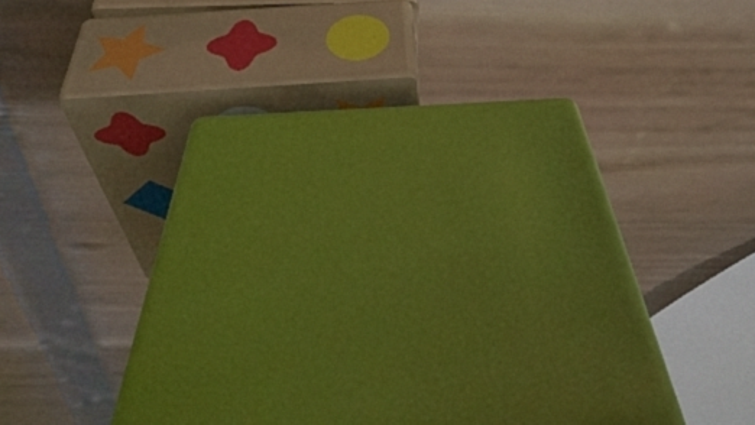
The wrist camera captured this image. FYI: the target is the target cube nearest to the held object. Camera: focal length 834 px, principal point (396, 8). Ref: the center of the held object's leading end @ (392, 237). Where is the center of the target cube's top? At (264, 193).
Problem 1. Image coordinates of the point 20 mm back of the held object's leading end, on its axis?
(396, 342)
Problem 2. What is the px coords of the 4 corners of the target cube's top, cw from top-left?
(52, 100), (419, 76), (426, 264), (144, 283)
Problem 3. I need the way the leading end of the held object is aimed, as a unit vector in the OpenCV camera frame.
[-0.03, -0.53, 0.85]
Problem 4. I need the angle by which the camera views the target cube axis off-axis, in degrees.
56
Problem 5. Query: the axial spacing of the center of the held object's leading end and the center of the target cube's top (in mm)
9.3
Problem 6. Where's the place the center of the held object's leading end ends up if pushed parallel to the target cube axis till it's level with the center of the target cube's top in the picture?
(389, 189)
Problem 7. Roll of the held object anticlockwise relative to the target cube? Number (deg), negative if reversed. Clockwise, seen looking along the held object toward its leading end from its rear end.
0
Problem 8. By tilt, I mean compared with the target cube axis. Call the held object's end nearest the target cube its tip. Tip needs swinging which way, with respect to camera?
Toward the camera.
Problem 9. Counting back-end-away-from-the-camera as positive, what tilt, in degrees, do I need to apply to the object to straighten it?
11 degrees
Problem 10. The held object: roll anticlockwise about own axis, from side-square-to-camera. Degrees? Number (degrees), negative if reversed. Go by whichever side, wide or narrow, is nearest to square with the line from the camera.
1
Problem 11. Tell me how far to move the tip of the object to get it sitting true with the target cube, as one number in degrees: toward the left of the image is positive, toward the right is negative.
2°
